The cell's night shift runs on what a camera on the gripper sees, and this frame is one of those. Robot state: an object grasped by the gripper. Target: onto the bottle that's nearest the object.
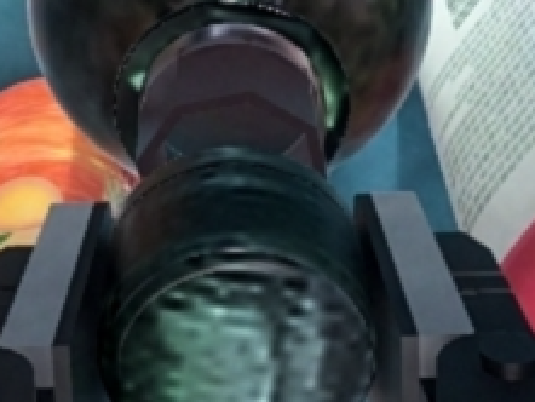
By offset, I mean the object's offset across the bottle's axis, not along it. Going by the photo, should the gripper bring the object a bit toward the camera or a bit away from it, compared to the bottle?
A bit toward the camera, 3.2 mm.
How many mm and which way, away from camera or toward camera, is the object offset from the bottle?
3.2 mm away from the camera.
